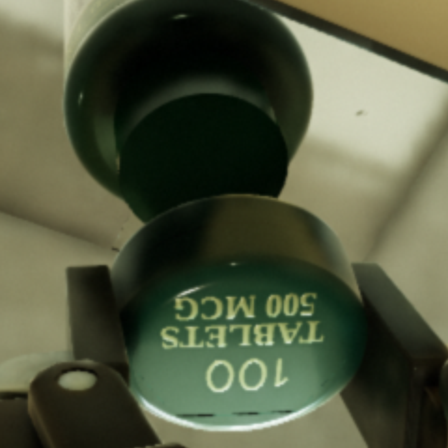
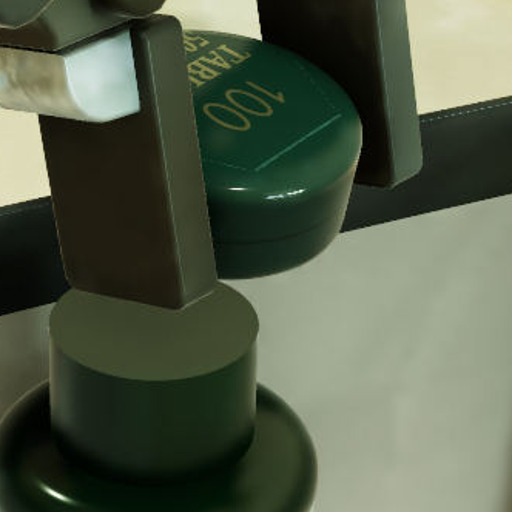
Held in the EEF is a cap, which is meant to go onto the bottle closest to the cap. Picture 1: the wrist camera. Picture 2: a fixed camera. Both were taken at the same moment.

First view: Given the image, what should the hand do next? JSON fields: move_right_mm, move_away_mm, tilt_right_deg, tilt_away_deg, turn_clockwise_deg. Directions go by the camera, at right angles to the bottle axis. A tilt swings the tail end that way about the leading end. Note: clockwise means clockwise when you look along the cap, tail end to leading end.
{"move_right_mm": 0.3, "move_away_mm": -7.8, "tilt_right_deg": 3, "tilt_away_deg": -9, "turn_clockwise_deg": 0}
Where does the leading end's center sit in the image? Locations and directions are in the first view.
x=228, y=282
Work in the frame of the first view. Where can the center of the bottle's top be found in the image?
x=203, y=169
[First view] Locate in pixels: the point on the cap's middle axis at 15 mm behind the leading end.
x=239, y=354
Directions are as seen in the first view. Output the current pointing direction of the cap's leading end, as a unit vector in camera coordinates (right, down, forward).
[-0.02, -0.61, 0.79]
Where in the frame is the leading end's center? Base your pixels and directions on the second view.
x=204, y=195
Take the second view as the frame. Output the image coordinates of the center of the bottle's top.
x=153, y=322
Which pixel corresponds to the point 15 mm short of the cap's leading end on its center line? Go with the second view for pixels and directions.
x=219, y=105
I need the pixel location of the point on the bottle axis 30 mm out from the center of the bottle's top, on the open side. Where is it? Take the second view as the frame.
x=156, y=139
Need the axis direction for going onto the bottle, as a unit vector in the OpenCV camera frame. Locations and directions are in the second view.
[-0.03, 0.83, 0.56]
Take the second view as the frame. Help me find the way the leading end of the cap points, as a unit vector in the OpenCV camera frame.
[-0.15, 0.75, 0.64]
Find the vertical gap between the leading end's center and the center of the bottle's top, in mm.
23.4 mm
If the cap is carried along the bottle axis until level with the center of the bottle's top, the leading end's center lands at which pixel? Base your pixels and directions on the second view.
x=200, y=336
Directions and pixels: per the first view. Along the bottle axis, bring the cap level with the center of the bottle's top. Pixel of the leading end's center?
x=209, y=205
